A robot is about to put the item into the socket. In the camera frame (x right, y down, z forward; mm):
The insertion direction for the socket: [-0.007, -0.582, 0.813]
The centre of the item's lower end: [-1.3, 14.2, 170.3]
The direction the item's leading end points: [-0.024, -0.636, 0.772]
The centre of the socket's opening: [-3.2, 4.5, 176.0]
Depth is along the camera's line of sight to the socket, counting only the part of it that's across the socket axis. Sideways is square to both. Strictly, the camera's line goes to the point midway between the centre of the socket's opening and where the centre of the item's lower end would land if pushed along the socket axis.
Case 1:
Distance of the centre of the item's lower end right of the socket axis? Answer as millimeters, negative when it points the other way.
+1.9
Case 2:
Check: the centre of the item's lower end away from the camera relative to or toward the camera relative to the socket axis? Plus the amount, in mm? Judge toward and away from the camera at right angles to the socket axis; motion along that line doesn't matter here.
Away, 4.5 mm
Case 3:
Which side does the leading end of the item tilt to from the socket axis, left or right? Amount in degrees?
Left, 1°
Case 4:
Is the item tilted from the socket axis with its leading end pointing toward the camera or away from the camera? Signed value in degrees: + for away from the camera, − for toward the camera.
-4
